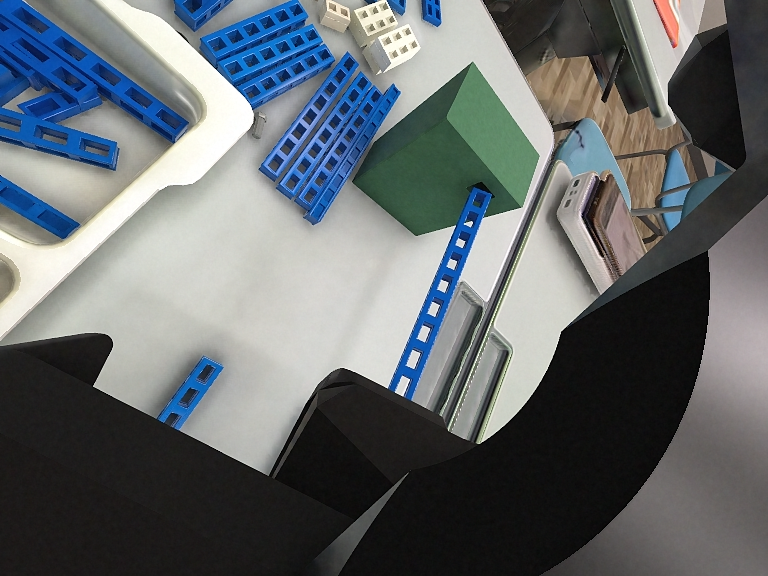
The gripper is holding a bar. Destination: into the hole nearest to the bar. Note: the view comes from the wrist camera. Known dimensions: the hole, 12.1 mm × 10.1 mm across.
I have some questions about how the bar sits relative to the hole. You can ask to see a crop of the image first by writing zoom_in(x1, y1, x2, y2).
zoom_in(420, 140, 530, 250)
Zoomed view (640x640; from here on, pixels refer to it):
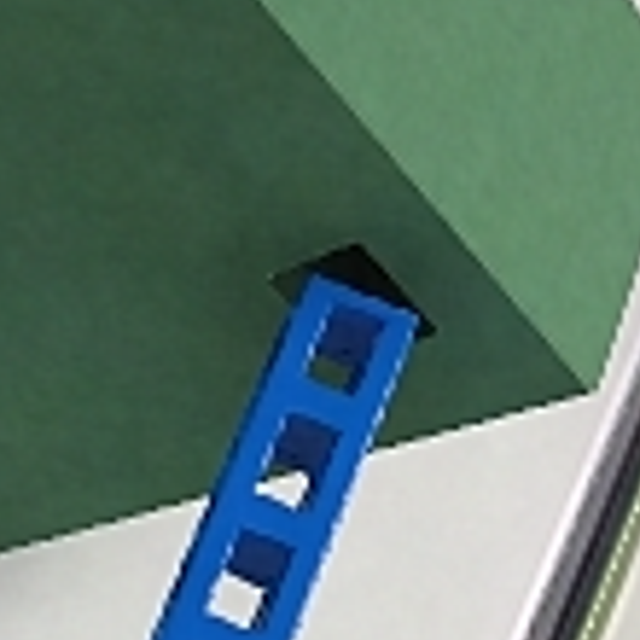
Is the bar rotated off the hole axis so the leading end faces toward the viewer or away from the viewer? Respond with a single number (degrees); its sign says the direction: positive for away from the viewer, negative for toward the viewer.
0
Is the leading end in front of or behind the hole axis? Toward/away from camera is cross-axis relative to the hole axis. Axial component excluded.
In front
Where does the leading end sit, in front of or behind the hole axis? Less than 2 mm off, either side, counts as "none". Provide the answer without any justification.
In front
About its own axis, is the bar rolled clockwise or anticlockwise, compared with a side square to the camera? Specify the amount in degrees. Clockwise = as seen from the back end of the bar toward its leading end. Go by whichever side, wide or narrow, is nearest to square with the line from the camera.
Clockwise, 6°
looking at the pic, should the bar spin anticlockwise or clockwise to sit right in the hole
clockwise
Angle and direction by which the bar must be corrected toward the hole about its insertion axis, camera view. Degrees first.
33° clockwise
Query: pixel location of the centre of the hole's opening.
(351, 305)
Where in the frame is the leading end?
(350, 319)
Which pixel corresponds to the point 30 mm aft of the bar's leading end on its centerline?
(232, 609)
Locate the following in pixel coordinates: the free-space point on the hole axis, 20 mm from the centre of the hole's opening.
(279, 490)
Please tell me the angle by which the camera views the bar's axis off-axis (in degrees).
51°
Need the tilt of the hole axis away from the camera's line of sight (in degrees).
51°
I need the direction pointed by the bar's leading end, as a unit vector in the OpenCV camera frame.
[0.41, -0.86, 0.29]
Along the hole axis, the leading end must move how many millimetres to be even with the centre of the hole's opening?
3.7 mm
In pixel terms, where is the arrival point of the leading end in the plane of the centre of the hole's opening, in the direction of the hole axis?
(363, 286)
